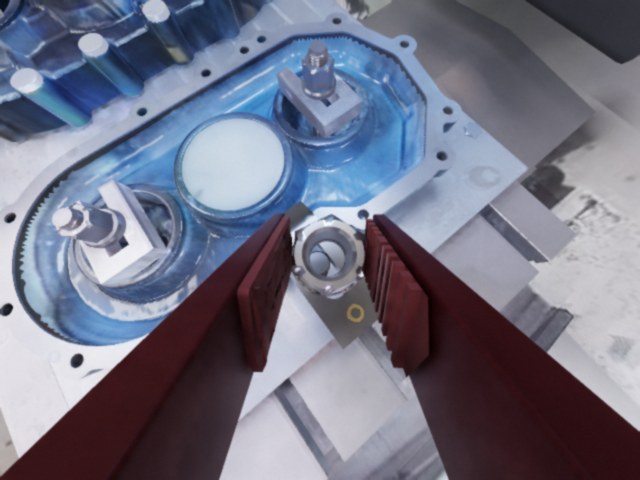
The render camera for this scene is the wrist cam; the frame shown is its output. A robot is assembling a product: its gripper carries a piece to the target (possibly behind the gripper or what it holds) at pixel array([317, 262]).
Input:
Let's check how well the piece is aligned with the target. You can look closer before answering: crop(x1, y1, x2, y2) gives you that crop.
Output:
crop(290, 190, 420, 320)
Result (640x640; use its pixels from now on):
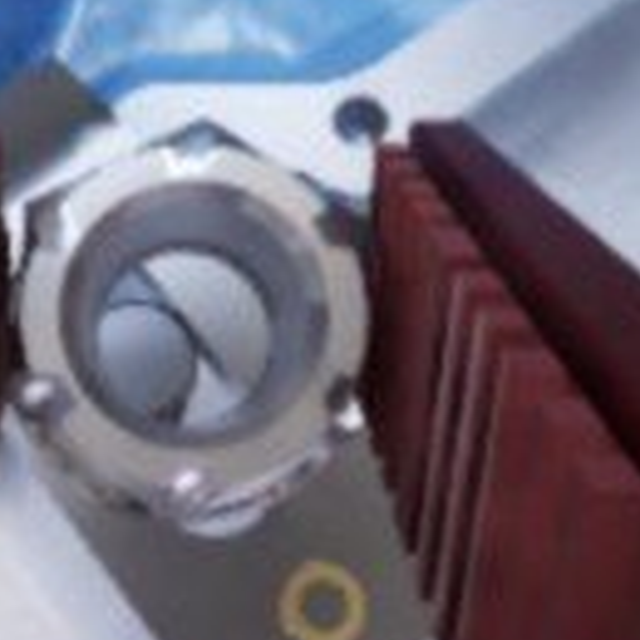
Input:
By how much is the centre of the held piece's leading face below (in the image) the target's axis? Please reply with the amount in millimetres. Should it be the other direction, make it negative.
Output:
1.1
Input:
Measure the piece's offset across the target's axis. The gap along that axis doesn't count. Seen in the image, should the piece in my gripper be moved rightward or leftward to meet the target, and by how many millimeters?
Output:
Leftward, 4.9 mm
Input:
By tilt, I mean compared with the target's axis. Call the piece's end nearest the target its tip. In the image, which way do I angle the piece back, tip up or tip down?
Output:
Tip down
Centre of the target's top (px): (136, 358)
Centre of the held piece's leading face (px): (183, 338)
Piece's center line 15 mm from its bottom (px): (188, 324)
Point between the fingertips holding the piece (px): (188, 258)
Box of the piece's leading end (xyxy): [4, 163, 362, 522]
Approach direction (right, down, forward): [0.01, 0.22, 0.98]
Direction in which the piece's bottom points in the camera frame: [0.01, 0.16, 0.99]
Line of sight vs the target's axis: 6 degrees
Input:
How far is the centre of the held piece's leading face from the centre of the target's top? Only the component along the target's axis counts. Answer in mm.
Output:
Hard to tell when looking along the axis: probably 20 to 32 mm. A side view would help.
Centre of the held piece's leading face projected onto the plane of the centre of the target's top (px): (178, 368)
